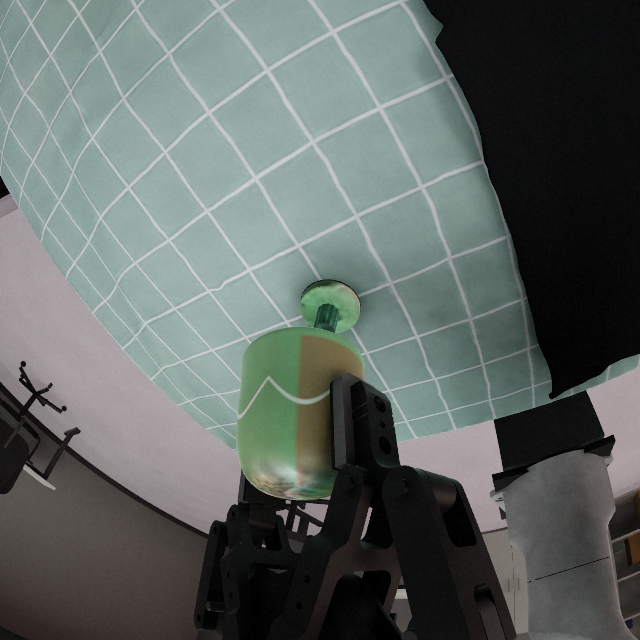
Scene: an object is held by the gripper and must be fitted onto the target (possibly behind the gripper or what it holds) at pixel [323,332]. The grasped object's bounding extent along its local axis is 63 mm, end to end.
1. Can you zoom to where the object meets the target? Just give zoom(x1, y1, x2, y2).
zoom(220, 260, 400, 440)
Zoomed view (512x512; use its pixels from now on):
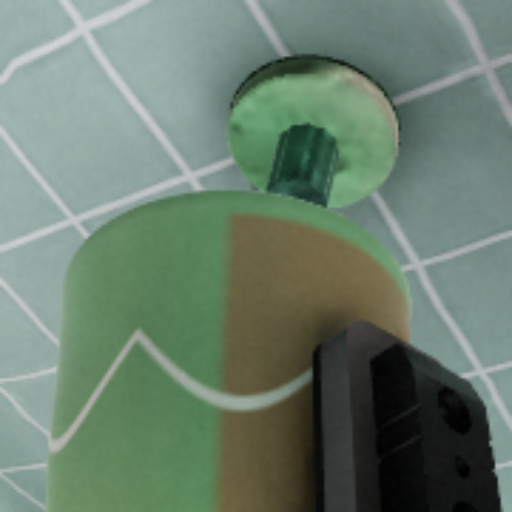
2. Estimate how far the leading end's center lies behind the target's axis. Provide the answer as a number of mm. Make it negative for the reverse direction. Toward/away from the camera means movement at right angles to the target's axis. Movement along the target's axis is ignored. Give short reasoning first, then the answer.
Leading end at (235, 311), target at (294, 204)
Gap along the axis ≈ 34.8 mm
Pushed straight on, it lands at (270, 186)
Its miss has a component of 11.8 px toward the viewer
Scale that way ≈ 3.74 px/mm
Offset = 11.8 / 3.74 = 3.2 mm
Answer: -3.2
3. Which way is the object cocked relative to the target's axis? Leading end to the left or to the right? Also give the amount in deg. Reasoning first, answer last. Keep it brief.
Leading end at (235, 311)
30 mm back along its center line: (230, 463)
If it were straight, that would be at (196, 452)
The difference has a component of 35.3 px to the right
At about 6.56 px/mm, that's 35.3 / 6.56 = 5.4 mm
Its back end leans asin(5.4 / 30) = 10° that way, so its leading end points to the left
Answer: 10 degrees left
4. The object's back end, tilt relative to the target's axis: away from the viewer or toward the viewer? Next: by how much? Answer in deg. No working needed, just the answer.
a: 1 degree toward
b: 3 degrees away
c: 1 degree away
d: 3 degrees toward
b
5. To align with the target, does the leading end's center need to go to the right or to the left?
right
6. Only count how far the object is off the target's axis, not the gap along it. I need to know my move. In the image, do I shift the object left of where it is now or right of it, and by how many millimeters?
Right of it, 5.7 mm
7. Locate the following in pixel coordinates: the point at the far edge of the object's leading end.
(212, 403)
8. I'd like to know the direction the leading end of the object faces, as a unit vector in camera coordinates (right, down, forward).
[-0.01, -0.68, 0.73]
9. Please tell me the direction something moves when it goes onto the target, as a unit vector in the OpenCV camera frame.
[0.16, -0.61, 0.78]
